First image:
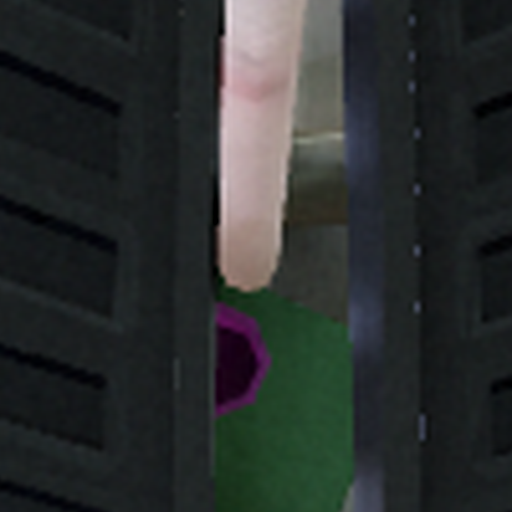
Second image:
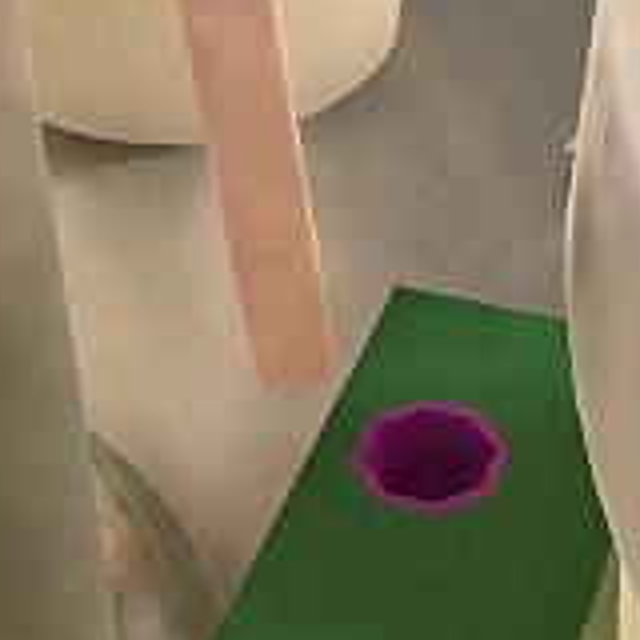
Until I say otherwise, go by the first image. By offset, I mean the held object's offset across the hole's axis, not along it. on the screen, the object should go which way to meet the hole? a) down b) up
a
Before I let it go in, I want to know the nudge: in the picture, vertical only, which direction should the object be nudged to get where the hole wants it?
Down
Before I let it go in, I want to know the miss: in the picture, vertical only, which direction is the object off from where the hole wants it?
Up
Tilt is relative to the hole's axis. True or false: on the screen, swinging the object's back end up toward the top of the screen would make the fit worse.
True
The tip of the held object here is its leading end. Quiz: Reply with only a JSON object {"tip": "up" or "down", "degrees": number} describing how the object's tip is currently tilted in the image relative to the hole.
{"tip": "down", "degrees": 4}
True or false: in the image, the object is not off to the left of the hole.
True
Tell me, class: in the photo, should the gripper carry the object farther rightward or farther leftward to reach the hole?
It should carry it farther leftward.
